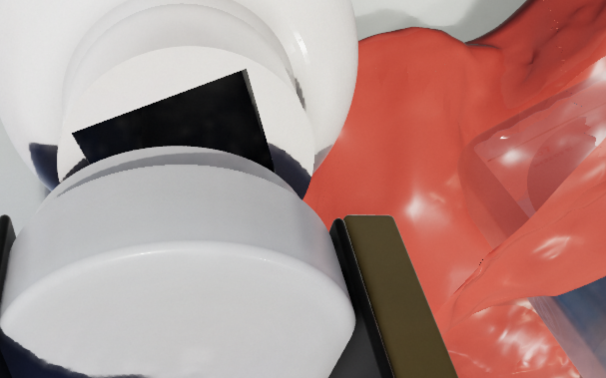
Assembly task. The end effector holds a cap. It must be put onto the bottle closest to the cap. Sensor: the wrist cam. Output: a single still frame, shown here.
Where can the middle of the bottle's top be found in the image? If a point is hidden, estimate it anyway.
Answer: (188, 176)
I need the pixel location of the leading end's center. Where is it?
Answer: (172, 259)
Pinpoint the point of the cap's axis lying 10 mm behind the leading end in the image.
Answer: (177, 323)
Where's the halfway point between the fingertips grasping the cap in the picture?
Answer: (174, 262)
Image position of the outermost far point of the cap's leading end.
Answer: (181, 333)
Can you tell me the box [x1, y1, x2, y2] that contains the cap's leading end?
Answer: [27, 146, 310, 333]
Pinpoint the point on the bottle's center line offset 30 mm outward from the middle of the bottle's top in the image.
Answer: (211, 373)
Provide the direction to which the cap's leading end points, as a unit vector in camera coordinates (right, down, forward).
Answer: [-0.08, -0.79, 0.60]
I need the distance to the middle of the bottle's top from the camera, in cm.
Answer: 6.8 cm
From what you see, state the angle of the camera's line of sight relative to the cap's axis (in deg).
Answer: 50
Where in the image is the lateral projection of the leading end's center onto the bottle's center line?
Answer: (190, 200)
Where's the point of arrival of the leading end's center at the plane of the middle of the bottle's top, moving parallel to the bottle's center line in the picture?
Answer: (170, 233)
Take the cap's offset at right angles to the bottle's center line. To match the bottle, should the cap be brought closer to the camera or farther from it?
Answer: Closer
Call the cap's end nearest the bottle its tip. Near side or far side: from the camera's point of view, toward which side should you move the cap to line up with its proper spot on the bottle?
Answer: Near side
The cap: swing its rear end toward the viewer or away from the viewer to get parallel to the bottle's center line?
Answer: Toward
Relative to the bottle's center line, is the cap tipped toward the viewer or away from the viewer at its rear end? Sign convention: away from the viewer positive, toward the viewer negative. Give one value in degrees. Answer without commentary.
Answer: +7
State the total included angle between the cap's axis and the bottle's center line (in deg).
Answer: 7
